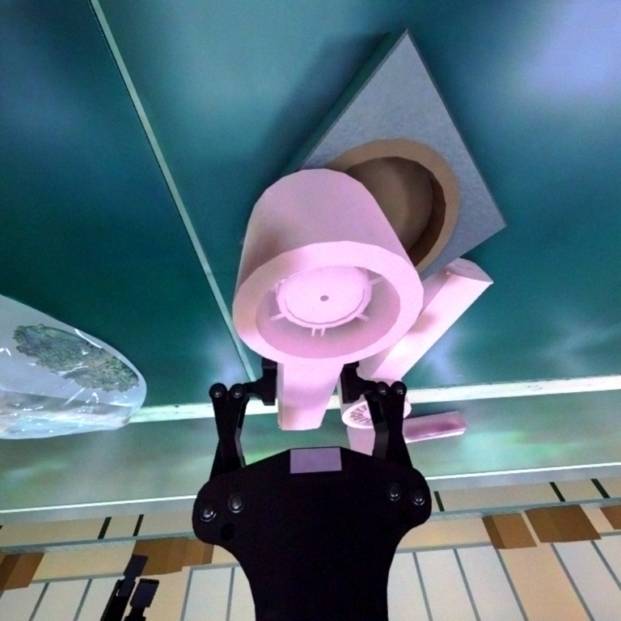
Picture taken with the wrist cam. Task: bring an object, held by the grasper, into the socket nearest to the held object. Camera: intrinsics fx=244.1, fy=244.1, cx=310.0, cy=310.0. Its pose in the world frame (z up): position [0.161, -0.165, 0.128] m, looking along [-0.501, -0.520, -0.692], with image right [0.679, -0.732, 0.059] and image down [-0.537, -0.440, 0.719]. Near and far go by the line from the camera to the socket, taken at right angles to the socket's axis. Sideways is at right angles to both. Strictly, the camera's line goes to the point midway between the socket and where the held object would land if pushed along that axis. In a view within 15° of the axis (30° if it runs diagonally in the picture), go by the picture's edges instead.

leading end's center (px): (315, 240)
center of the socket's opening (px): (373, 235)
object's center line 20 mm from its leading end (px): (319, 268)
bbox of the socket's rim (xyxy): [304, 156, 446, 288]
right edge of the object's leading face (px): (380, 216)
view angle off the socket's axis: 33.5 degrees
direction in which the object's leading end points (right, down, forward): [-0.08, -0.75, 0.66]
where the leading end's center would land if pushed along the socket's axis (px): (314, 236)
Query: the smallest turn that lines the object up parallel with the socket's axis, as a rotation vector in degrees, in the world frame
[-2, 1, 0]
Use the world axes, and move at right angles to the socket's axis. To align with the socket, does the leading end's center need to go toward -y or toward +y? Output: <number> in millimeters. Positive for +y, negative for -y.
-20.6
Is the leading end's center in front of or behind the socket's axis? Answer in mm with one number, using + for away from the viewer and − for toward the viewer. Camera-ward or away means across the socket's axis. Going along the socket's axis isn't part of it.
-10.1
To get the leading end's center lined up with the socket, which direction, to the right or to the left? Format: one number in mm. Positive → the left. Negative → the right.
-25.9
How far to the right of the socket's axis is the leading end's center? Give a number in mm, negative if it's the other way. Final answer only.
-25.9
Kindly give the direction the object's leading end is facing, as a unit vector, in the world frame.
[0.02, 0.04, -1.00]
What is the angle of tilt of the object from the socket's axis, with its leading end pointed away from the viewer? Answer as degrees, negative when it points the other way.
-2.7
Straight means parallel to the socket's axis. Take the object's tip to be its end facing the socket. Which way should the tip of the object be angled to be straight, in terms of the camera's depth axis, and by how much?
Away from the camera, 2.7°
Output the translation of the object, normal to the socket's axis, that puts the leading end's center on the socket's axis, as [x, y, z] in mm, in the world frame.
[18.7, -20.6, 0.0]
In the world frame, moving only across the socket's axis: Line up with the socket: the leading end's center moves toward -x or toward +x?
+x
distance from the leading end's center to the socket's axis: 27.8 mm
